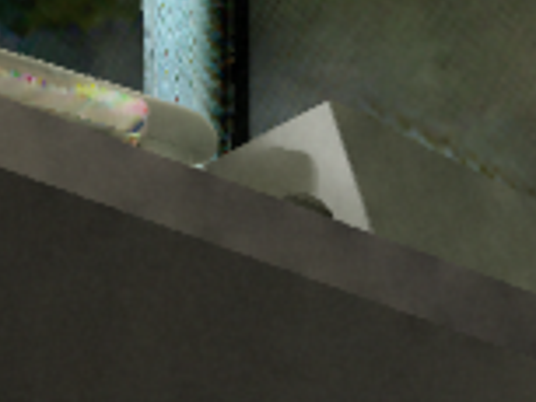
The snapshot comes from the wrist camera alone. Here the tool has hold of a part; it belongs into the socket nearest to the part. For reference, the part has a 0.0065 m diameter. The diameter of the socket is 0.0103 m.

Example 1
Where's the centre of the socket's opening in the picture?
(295, 238)
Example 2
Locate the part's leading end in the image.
(201, 144)
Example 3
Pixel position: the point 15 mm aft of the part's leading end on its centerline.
(108, 115)
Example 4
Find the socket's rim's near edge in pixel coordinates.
(333, 255)
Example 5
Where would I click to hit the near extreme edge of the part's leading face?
(220, 152)
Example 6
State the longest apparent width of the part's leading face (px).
51
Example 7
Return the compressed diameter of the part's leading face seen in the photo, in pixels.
39
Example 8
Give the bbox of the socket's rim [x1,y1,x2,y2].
[255, 193, 336, 285]
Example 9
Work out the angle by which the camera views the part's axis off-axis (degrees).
41
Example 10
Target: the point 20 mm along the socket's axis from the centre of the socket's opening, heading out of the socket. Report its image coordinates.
(192, 195)
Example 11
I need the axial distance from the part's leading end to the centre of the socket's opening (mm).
18.9
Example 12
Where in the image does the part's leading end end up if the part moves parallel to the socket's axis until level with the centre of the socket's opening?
(297, 187)
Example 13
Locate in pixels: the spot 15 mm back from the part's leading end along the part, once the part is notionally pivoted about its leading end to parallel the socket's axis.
(119, 106)
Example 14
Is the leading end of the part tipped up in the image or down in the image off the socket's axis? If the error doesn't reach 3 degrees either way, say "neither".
Up
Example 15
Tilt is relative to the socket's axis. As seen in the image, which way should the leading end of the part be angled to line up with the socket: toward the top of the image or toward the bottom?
bottom
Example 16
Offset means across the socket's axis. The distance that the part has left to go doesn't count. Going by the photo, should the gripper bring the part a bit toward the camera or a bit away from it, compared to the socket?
A bit toward the camera, 2.3 mm.
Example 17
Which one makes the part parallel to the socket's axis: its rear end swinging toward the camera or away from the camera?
Toward
